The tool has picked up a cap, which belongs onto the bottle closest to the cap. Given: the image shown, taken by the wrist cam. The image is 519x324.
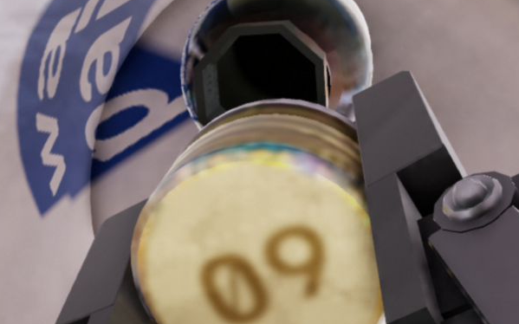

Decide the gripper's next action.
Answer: Tilt the cap's tail end 6.7° toward the top of the picture, pivoting on its leading end. Shift the cap 6 mm to the left and 9 mm toward the top of the picture. Then guide it straight on.
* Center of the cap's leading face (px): (282, 204)
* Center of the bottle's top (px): (260, 91)
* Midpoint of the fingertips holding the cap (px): (279, 202)
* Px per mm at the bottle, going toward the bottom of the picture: 6.1
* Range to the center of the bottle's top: 12.0 cm
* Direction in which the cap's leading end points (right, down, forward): [0.09, -0.28, 0.95]

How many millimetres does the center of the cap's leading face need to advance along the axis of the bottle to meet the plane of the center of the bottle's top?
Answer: Unclear from nearly end-on: about 21 to 34 mm. A look from the side would settle it.
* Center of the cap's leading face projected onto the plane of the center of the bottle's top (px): (299, 148)
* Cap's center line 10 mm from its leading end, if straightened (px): (274, 232)
